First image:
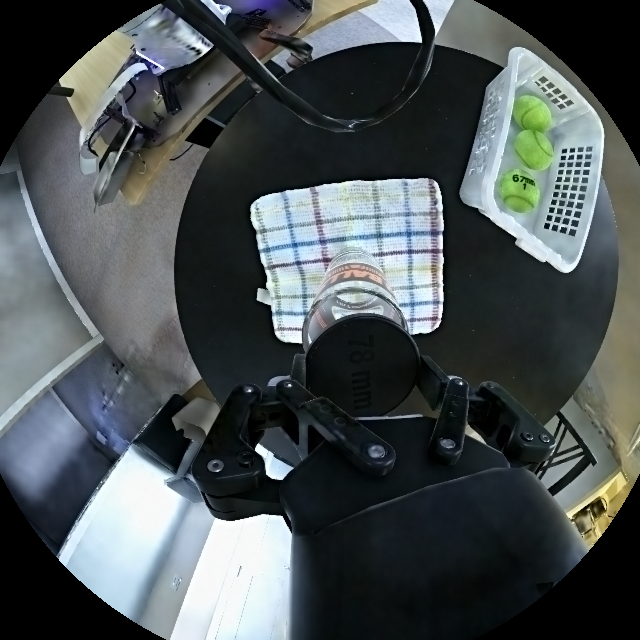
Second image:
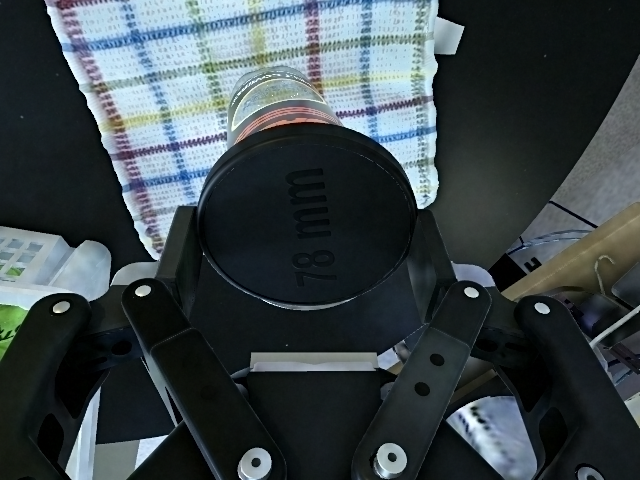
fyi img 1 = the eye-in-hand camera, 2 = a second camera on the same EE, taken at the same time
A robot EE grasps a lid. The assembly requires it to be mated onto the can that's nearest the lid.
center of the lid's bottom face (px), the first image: (361, 369)
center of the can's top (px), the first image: (355, 340)
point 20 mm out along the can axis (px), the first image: (355, 356)
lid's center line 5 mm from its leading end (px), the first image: (363, 372)
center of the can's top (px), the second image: (317, 240)
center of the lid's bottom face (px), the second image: (307, 219)
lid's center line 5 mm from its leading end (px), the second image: (308, 228)
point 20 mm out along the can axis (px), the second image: (326, 268)
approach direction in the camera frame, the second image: [-0.17, -0.52, 0.84]
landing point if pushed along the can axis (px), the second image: (303, 206)
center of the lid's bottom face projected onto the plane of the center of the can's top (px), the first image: (361, 360)
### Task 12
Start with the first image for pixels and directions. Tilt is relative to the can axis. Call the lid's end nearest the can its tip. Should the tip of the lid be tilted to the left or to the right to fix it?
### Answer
The tip should be tilted to the right.
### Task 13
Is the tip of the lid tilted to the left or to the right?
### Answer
The tip is tilted to the left.
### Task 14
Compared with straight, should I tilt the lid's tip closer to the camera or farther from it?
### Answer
Closer to the camera.
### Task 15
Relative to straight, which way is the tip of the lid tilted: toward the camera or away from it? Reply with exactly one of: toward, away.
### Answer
away
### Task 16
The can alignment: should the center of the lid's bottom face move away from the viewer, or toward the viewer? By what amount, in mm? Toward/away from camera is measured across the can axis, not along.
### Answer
toward, 16.7 mm
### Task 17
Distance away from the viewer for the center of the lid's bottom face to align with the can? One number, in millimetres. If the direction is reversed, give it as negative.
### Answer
-16.7
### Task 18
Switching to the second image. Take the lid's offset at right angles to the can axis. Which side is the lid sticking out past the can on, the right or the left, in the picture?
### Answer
left
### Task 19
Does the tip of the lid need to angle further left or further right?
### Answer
Further left
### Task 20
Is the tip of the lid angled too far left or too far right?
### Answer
Too far right
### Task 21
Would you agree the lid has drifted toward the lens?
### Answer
Yes
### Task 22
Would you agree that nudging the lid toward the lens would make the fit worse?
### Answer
Yes
